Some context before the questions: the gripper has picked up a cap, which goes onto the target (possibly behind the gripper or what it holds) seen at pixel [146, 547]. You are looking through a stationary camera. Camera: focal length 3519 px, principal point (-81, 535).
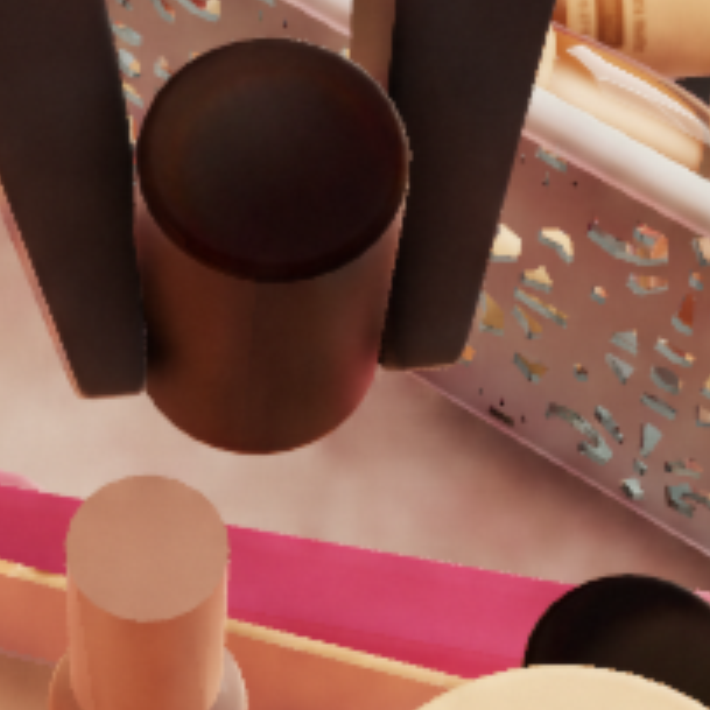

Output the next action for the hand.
Swing the cap's top 4.5° away from the viewer, pivoting on its lower end. Move the cap 6.3 mm to the left. Then guide it straight on.

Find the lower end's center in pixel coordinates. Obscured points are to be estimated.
(254, 345)

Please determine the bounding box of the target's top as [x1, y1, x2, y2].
[64, 475, 228, 621]

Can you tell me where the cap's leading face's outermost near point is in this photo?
(250, 459)

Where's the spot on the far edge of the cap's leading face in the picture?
(258, 235)

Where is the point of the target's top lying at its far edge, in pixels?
(150, 474)

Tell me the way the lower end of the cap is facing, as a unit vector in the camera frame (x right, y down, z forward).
[0.04, 0.37, 0.93]

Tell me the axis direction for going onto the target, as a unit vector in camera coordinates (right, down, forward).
[0.05, 0.44, 0.90]

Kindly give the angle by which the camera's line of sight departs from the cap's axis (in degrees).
25.0°

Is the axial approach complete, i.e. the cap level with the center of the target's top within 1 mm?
no

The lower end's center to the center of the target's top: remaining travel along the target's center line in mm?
28.8 mm

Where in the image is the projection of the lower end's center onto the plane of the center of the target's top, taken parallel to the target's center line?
(240, 556)

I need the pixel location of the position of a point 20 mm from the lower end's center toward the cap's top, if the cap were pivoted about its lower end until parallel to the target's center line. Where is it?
(266, 166)
